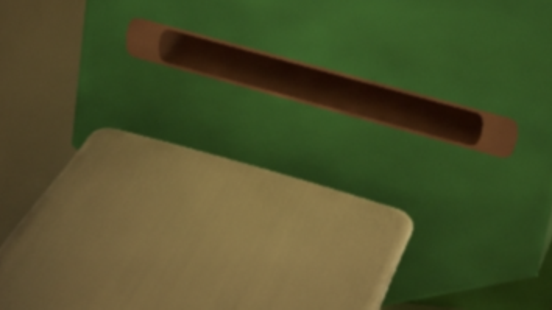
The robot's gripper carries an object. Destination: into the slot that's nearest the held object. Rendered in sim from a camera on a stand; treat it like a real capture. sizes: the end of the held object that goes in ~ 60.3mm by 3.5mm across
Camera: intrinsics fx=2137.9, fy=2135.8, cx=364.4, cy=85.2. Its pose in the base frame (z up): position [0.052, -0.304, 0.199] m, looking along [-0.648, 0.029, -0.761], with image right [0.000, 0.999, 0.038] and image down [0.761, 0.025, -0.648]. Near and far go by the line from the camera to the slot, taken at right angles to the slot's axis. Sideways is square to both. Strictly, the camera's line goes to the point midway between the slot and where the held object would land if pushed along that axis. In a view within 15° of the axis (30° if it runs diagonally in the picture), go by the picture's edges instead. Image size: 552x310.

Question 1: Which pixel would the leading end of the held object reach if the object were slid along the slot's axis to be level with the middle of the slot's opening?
(307, 97)

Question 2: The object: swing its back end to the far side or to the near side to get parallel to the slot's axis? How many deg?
7° to the near side

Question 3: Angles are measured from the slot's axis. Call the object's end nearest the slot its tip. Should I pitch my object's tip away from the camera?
Yes.

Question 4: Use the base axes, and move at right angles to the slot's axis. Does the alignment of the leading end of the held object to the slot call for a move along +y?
Yes

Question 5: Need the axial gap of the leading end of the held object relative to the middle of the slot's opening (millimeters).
30

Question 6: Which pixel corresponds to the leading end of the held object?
(256, 170)

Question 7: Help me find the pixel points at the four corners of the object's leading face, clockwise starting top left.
(111, 122), (405, 205), (403, 218), (110, 136)

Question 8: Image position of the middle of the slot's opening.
(318, 86)

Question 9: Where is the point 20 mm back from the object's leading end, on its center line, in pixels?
(216, 237)

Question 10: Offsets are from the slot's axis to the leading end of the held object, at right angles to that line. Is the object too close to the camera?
No.

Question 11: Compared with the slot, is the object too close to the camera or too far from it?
Too far

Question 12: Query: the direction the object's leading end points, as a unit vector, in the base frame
[-0.92, 0.30, -0.25]

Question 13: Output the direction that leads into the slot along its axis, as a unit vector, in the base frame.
[-0.88, 0.29, -0.38]

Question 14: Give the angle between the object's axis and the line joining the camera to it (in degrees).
41

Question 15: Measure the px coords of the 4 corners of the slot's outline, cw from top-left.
(160, 27), (485, 115), (478, 147), (157, 59)
